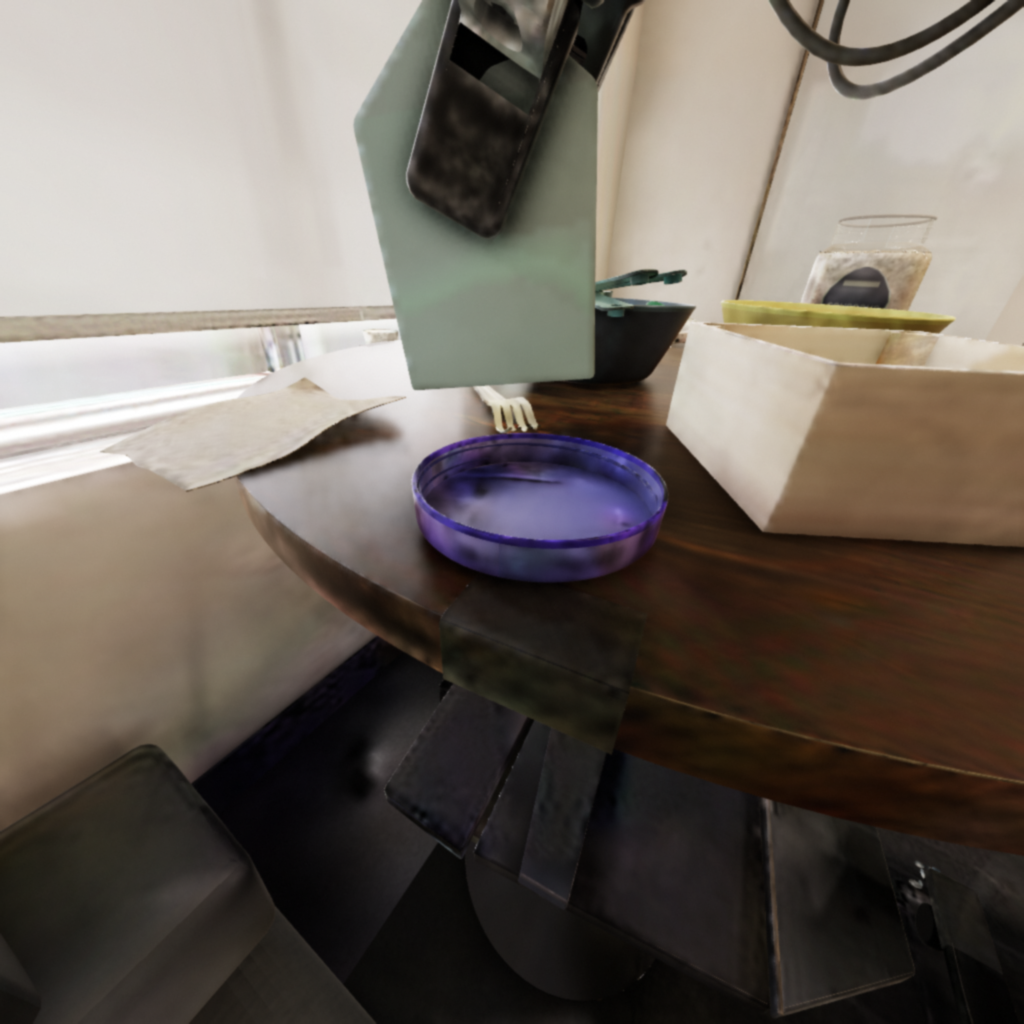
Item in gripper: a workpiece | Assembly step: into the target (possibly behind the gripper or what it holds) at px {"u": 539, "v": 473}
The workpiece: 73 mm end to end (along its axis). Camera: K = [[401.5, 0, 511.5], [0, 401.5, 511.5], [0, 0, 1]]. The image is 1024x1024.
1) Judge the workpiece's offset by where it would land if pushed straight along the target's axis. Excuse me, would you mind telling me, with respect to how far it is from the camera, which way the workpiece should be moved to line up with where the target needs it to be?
Farther from the camera

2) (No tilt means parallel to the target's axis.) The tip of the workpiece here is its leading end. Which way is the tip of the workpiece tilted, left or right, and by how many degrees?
Right, 7 degrees

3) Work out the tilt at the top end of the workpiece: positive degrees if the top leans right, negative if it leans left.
-7°

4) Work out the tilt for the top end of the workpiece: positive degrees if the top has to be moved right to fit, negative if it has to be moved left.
+7°

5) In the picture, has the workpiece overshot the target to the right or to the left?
It has overshot to the left.

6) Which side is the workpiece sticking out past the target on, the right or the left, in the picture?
left

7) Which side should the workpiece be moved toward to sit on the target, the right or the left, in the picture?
right
